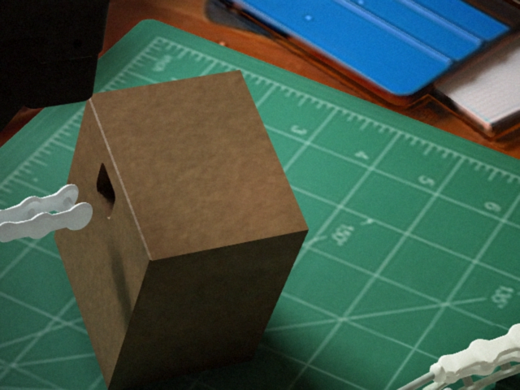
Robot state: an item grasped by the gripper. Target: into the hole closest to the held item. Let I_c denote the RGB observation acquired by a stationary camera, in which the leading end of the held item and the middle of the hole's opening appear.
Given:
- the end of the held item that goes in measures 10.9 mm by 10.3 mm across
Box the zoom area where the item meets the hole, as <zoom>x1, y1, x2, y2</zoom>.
<zoom>0, 110, 170, 280</zoom>
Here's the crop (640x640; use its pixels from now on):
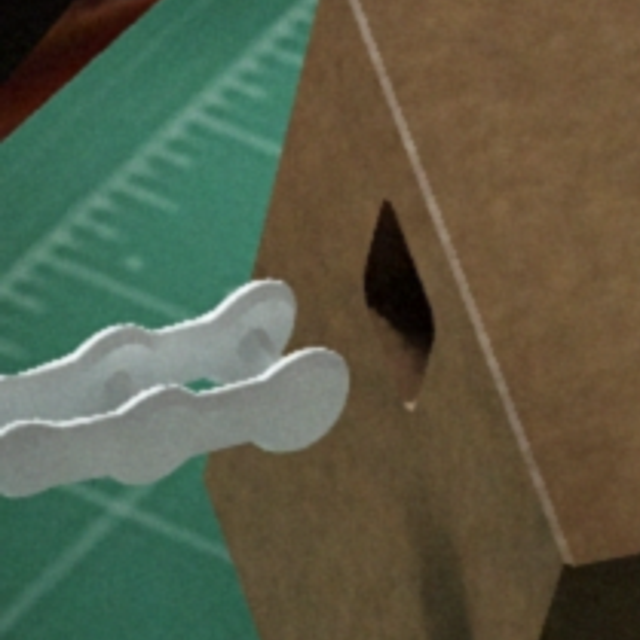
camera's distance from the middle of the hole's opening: 54.6 cm
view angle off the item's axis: 60°
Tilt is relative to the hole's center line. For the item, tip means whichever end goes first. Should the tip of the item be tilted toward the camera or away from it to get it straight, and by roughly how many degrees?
Toward the camera, 14°
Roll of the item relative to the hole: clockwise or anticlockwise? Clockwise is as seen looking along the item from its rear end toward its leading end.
anticlockwise
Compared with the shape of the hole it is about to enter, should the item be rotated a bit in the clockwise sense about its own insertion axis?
Yes
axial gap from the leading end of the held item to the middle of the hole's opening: 5.1 mm
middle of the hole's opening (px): (398, 306)
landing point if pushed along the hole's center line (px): (382, 345)
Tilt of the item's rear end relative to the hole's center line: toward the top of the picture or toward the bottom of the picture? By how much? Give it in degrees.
2° down
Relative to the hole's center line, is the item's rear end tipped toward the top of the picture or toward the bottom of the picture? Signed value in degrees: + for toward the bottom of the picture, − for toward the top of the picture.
+2
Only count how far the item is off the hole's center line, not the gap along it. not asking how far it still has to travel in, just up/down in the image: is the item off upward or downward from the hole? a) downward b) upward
a
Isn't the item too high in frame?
No
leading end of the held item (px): (318, 357)
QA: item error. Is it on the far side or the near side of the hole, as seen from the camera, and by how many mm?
Far side, 5.8 mm
